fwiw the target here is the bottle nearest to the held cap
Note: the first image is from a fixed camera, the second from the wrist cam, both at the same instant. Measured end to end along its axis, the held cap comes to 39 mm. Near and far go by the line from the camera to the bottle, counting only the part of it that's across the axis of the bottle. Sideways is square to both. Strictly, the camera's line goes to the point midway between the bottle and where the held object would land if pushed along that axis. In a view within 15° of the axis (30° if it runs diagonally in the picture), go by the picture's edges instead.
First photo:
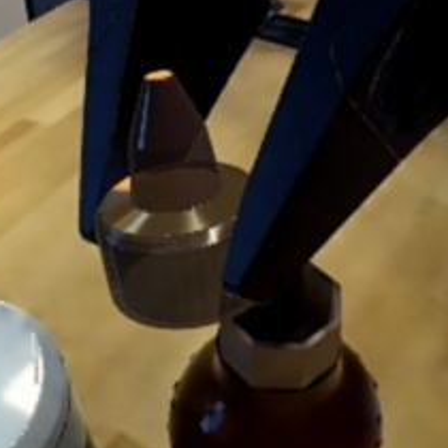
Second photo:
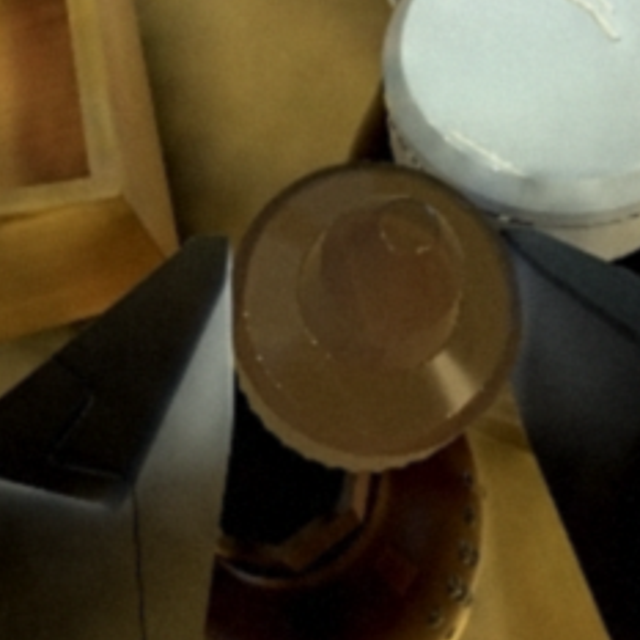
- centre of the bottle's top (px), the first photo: (280, 300)
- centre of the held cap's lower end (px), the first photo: (191, 277)
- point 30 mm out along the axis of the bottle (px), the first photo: (285, 176)
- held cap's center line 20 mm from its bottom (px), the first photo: (175, 180)
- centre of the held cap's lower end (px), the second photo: (361, 330)
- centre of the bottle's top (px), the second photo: (262, 444)
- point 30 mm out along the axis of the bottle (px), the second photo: (203, 374)
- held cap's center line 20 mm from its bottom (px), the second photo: (381, 286)
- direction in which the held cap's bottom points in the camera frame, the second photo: [-0.05, 0.44, 0.90]
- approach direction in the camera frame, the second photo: [0.14, 0.53, 0.84]
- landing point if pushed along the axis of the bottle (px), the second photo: (366, 349)
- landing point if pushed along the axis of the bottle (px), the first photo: (194, 304)
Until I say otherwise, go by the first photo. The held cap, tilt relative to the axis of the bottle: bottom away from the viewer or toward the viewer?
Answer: toward
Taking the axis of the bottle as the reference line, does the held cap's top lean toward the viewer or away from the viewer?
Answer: away
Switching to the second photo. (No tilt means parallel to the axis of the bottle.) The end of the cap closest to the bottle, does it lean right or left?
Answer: It leans left.
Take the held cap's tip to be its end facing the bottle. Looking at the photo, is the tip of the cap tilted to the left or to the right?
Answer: To the left.
